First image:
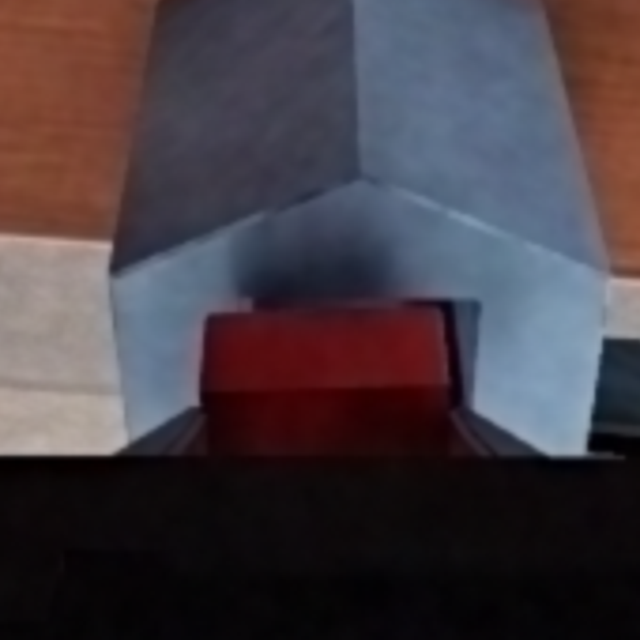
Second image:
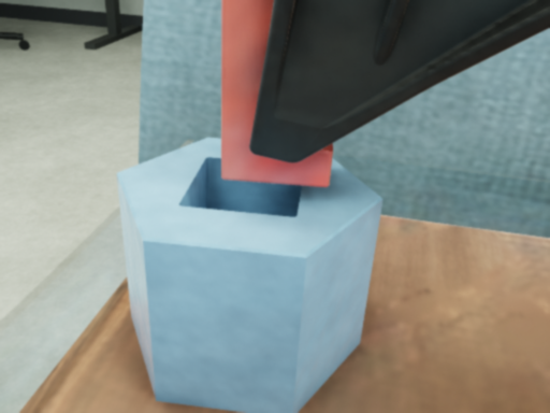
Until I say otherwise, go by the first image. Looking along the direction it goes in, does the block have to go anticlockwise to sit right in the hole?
No

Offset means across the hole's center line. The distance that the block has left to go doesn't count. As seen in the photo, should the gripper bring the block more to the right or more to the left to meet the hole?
It should bring it more to the right.

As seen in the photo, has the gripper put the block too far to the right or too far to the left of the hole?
It has put it too far to the left.

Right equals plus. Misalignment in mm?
-4 mm

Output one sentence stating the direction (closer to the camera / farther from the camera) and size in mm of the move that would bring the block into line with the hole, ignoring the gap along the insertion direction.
Move it 8 mm farther from the camera.

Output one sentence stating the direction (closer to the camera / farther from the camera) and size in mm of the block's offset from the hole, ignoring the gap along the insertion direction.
The block is 8 mm closer to the camera.
